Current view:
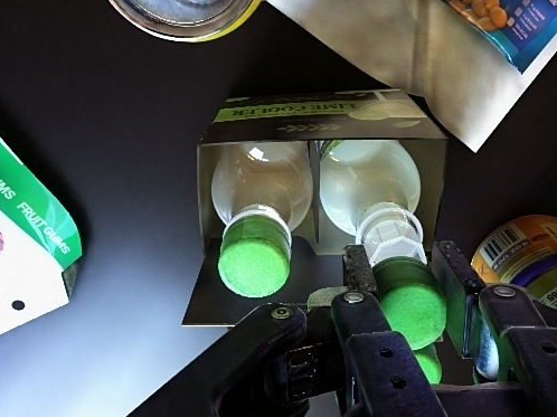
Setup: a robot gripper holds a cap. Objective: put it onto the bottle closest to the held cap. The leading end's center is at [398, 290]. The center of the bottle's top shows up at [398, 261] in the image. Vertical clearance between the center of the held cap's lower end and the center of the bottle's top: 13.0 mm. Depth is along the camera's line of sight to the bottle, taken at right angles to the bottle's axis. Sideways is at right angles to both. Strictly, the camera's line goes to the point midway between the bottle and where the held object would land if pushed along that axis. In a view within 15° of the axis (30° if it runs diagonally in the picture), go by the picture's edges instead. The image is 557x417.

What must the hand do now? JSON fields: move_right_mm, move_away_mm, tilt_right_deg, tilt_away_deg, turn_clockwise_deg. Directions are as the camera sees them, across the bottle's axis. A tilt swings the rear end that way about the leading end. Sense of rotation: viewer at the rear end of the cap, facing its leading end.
{"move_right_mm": 3.4, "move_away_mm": -2.6, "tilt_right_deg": -1, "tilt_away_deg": 7, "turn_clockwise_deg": 0}

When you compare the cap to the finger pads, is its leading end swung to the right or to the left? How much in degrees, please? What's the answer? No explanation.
0°
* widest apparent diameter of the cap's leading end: 77 px
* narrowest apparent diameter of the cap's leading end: 68 px
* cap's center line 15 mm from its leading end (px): [407, 313]
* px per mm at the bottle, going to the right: 2.8
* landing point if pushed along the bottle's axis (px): [391, 270]
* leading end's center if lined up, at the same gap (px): [406, 281]
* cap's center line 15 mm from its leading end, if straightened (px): [408, 317]
